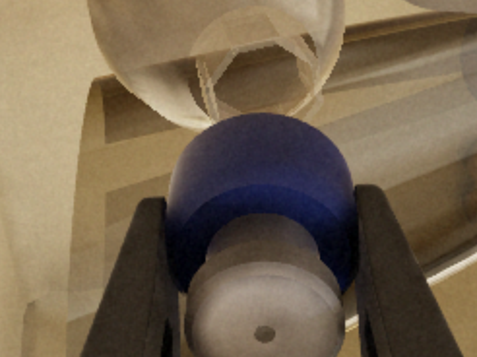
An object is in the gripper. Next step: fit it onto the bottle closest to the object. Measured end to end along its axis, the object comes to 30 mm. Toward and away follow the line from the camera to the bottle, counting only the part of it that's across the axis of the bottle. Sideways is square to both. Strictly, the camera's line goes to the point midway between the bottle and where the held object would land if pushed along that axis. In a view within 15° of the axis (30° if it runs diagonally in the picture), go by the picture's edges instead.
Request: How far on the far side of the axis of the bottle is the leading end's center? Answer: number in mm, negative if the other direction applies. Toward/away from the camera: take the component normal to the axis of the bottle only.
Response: 1.5
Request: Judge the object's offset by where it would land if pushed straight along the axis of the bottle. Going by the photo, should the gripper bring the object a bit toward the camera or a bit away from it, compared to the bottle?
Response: A bit toward the camera, 1.5 mm.
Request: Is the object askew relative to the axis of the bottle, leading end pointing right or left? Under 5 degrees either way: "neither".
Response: right
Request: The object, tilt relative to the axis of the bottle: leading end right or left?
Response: right
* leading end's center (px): (260, 195)
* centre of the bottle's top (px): (265, 94)
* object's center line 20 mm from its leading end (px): (263, 280)
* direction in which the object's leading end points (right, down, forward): [0.03, -0.41, 0.91]
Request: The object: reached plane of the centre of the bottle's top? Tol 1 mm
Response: no
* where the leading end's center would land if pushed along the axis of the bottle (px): (230, 118)
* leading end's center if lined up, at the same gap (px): (302, 167)
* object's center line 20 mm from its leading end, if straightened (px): (292, 276)
